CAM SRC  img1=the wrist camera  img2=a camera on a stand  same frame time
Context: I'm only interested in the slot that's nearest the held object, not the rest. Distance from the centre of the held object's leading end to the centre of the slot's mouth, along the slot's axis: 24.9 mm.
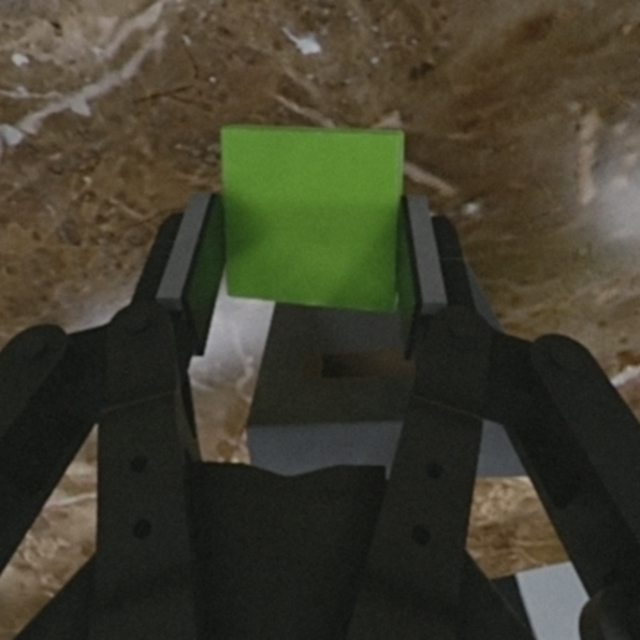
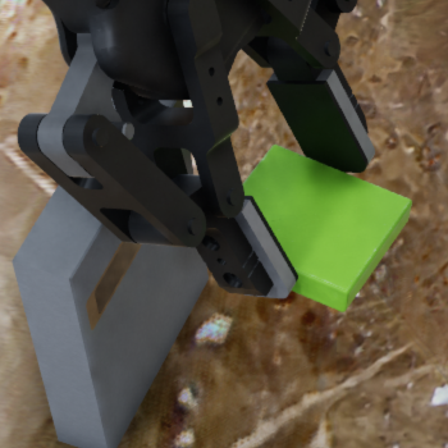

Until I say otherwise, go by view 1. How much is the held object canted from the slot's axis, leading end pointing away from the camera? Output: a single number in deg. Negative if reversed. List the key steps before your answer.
Leading end at (311, 299)
30 mm back along its center line: (312, 196)
If it were straight, that would be at (303, 200)
The difference has a component of 3.7 px away from the camera
At about 1.17 px/mm, that's 3.7 / 1.17 = 3.2 mm
Its tail end leans asin(3.2 / 30) = 6° that way, so its leading end points towards the camera
Answer: -6

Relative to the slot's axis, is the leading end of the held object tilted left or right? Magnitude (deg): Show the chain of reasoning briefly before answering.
Leading end at (311, 299)
30 mm back along its center line: (312, 196)
If it were straight, that would be at (303, 200)
The difference has a component of 7.8 px right
At about 3.7 px/mm, that's 7.8 / 3.7 = 2.1 mm
Its tail end leans asin(2.1 / 30) = 4° that way, so its leading end points left
Answer: 4° left

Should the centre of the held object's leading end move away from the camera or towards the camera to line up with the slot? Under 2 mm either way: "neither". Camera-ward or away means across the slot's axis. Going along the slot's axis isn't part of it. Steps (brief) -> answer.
View 1: leading end at (311, 299), slot at (403, 363)
View 2: leading end at (238, 196), slot at (131, 243)
Let g be the gap along the axis, d the offset away from view 1's camera, and s the offset to the right in view 1
s ≈ -26.2 mm
In view 1 it looks 16.8 mm out along the axis: 0.81 g + 0.58 d + 0.06 s = 16.8
In view 2 it looks -23.3 mm across the axis (down is positive): 0.57 d + 0.82 s = -23.3
Solving: g = 25.0 mm, d = -3.2 mm
Answer: away

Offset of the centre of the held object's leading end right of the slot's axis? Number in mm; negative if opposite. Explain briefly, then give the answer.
Leading end at (311, 299), slot at (403, 363)
Gap along the axis ≈ 24.9 mm
Pushed straight in, it lands at (317, 372)
Its miss has a component of 86.1 px left
Scale that way ≈ 3.29 px/mm
Offset = 86.1 / 3.29 = 26.2 mm
Answer: -26.2

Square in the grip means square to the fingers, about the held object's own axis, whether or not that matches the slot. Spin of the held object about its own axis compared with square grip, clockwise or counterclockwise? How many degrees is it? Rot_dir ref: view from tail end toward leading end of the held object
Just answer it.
11° clockwise

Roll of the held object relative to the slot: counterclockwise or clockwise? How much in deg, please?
10° clockwise
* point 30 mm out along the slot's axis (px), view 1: (402, 274)
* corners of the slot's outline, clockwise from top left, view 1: (321, 354), (481, 348), (492, 372), (319, 378)
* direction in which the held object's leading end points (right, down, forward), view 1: [-0.01, 0.97, 0.24]
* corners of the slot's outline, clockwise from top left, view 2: (163, 172), (167, 196), (99, 315), (94, 292)
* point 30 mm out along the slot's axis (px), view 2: (219, 269)
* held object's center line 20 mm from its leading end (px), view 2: (295, 221)
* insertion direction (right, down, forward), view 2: [-0.89, -0.27, 0.36]
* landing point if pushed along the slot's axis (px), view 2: (165, 176)

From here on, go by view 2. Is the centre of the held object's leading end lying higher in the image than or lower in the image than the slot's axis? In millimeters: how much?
23.1 mm higher

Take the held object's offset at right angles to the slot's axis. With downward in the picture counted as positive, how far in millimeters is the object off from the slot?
-23.1 mm
